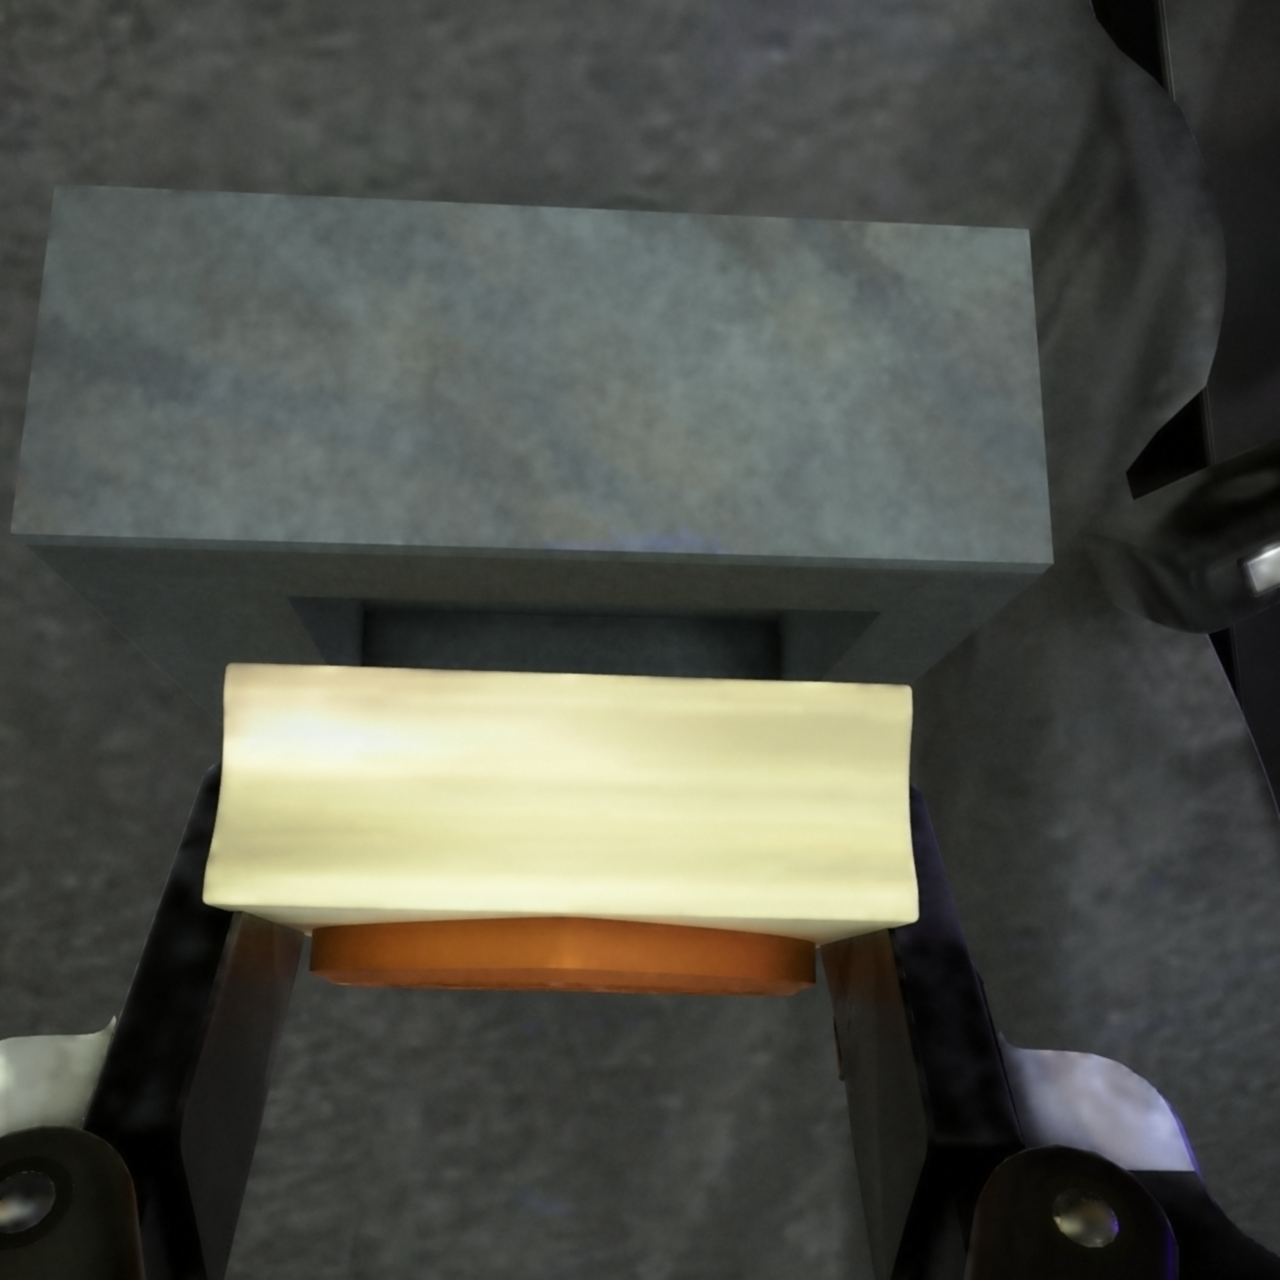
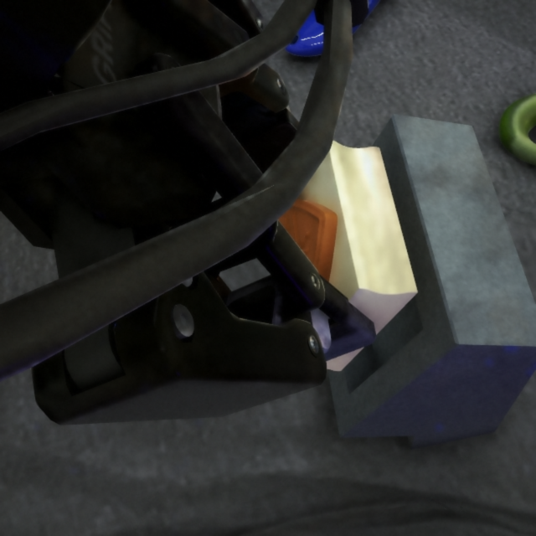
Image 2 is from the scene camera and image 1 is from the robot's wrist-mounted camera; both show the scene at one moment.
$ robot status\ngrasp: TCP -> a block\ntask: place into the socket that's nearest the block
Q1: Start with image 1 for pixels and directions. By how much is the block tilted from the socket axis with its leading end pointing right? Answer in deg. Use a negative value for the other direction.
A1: 1

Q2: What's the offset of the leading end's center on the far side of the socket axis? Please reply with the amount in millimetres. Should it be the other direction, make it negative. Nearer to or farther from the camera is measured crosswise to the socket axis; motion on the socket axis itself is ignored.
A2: -16.7

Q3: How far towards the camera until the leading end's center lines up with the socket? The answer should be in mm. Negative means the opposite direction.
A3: -16.7

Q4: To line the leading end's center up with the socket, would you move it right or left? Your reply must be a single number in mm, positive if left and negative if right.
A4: -0.6

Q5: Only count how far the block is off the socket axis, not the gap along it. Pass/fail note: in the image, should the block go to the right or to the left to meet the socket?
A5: To the right

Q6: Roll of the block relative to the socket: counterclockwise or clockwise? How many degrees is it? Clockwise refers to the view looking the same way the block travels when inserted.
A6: counterclockwise, 1 deg

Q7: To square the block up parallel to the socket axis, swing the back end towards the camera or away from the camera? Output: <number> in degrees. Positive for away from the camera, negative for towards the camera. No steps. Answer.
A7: 0

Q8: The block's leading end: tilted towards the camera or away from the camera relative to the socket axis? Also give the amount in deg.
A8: 0 deg
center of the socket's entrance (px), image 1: [579, 672]
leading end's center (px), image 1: [571, 738]
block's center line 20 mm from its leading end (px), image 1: [563, 960]
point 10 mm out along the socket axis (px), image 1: [577, 766]
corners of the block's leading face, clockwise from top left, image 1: [225, 660], [913, 683], [802, 789], [335, 775]
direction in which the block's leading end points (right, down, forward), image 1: [0.02, -0.96, 0.26]
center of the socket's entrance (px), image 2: [366, 292]
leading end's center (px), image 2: [359, 262]
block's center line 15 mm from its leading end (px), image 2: [316, 258]
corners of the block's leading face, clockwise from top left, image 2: [380, 146], [418, 292], [341, 371], [316, 240]
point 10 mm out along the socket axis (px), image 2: [339, 291]
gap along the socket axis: 10.2 mm
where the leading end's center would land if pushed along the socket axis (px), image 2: [388, 264]
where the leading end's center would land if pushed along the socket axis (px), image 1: [573, 630]
